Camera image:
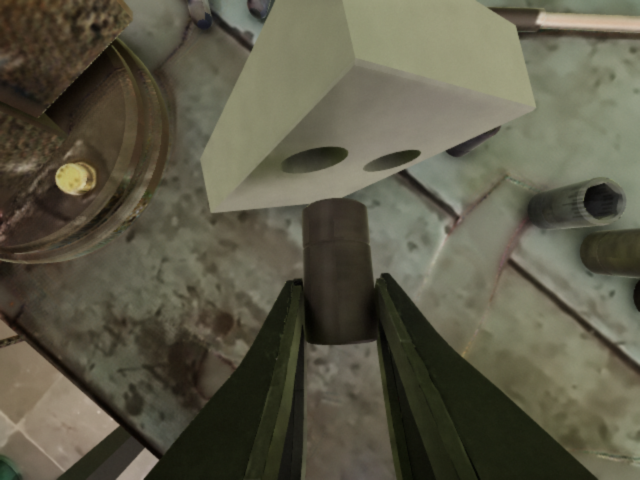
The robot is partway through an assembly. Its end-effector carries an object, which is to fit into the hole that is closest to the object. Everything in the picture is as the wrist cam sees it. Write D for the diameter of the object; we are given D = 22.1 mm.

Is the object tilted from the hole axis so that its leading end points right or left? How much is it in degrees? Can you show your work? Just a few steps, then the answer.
Leading end at (334, 209)
30 mm back along its center line: (339, 299)
If it were straight, that would be at (352, 296)
The difference has a component of 13.7 px left
At about 3.08 px/mm, that's 13.7 / 3.08 = 4.4 mm
Its back end leans asin(4.4 / 30) = 8° that way, so its leading end points right
=> Right, 8°

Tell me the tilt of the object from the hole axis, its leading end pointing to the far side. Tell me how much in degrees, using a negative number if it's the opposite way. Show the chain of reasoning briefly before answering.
If it were straight, the object would be seen about 82° from end-on
It's seen about 70° from end-on
Its back end leans 82 - 70 = 12° to the near side, so its leading end points to the far side
=> 12

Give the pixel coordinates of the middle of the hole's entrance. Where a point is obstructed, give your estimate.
(314, 161)

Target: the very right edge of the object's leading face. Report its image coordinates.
(367, 206)

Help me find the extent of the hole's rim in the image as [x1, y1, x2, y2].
[279, 146, 348, 173]

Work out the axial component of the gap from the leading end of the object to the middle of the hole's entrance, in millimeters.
17.7 mm

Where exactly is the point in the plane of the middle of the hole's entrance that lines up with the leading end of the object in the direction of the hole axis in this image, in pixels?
(323, 159)
